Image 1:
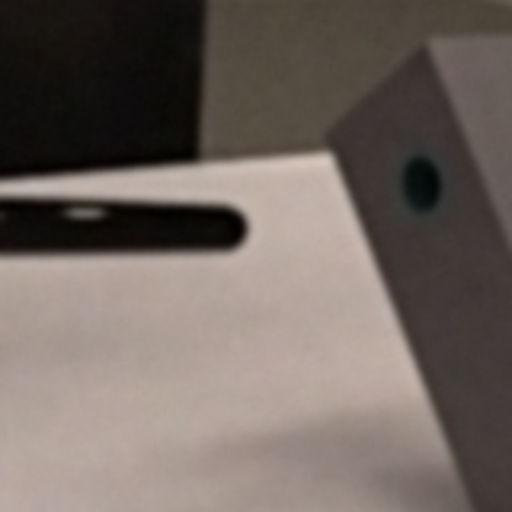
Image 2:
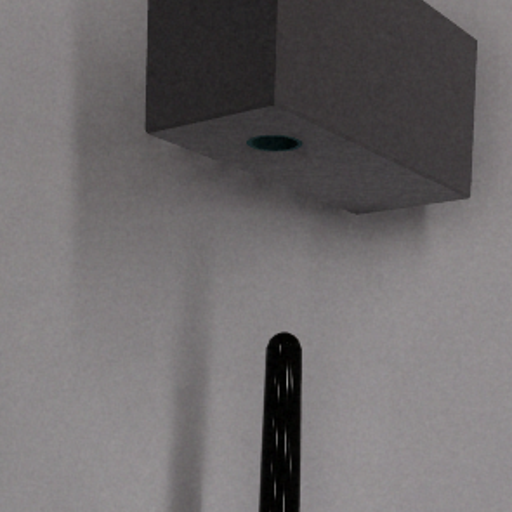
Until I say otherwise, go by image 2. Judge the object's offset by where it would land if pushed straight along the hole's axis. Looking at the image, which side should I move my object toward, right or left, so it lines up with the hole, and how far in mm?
Left, 2.4 mm

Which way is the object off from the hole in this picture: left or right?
right

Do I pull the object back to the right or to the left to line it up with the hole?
left

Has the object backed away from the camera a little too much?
Yes

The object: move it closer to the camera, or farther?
Closer

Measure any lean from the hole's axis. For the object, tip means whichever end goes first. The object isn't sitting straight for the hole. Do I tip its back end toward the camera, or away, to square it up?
Away

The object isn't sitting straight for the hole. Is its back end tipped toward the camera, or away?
Toward

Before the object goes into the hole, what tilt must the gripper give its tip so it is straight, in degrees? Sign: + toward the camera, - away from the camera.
+6°
